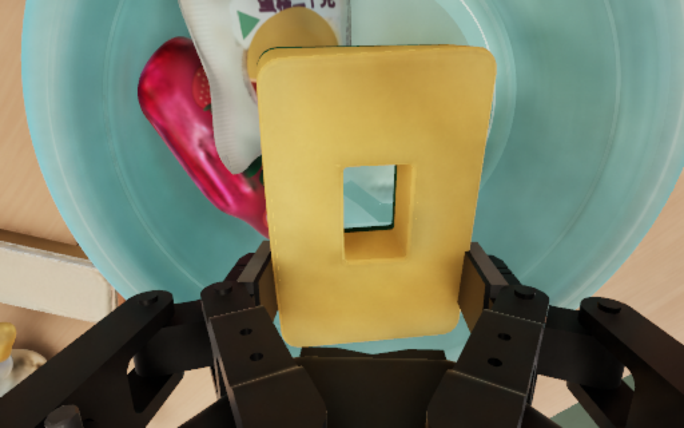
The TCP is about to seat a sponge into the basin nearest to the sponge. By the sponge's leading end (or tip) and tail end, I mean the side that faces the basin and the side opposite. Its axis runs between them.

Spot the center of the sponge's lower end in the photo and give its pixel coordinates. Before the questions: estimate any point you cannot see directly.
(362, 191)
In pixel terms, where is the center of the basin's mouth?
(360, 165)
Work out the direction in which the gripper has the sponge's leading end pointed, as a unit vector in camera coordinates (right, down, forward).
[-0.12, -0.47, 0.87]
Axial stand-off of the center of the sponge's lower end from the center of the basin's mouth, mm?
15 mm
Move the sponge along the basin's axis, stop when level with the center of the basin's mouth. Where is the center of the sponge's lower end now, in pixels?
(360, 175)
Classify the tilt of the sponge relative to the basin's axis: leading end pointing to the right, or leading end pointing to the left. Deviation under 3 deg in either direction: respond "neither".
left
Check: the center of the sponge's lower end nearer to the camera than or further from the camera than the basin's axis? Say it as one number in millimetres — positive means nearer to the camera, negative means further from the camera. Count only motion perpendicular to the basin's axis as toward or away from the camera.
-4
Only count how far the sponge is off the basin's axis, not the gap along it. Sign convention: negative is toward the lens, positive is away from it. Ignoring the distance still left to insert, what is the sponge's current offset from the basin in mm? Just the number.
4
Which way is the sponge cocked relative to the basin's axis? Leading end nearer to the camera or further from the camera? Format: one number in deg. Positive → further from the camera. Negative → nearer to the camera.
-1
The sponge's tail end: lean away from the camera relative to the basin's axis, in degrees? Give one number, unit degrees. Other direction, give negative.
1
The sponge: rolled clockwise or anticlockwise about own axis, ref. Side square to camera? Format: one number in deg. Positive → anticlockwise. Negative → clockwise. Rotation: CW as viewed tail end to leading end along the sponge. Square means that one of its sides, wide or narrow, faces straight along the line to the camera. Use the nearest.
-20
